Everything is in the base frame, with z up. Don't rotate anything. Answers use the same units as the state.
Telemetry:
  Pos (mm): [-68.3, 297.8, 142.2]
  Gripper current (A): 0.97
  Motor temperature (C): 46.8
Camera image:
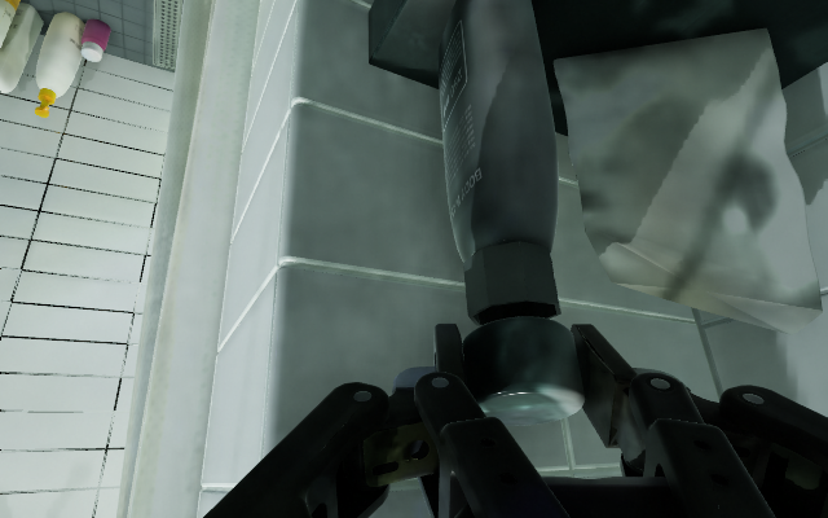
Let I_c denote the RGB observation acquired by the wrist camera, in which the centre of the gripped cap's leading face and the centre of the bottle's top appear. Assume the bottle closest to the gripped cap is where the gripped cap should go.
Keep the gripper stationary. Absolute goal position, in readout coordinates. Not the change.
[-68.3, 297.8, 142.2]
